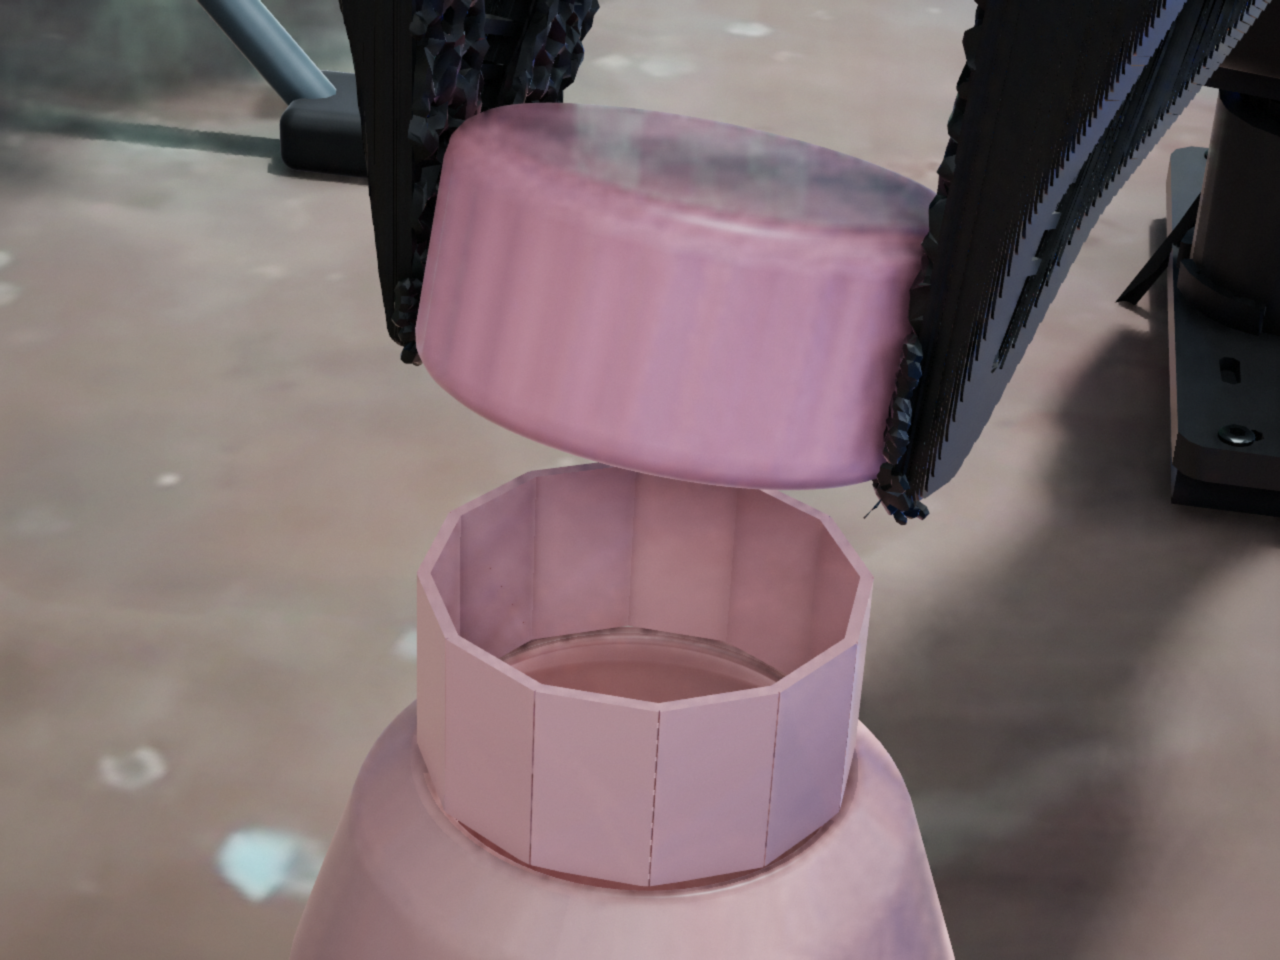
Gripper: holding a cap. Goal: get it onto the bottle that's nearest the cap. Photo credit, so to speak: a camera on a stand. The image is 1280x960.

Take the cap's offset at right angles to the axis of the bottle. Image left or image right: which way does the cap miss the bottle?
Image right
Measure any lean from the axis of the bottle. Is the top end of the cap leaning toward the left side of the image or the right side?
Right side
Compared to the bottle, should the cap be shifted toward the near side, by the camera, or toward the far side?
Toward the near side, 6.5 mm.
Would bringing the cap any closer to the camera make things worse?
No
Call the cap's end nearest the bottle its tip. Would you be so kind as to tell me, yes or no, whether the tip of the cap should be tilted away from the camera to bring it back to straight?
Yes
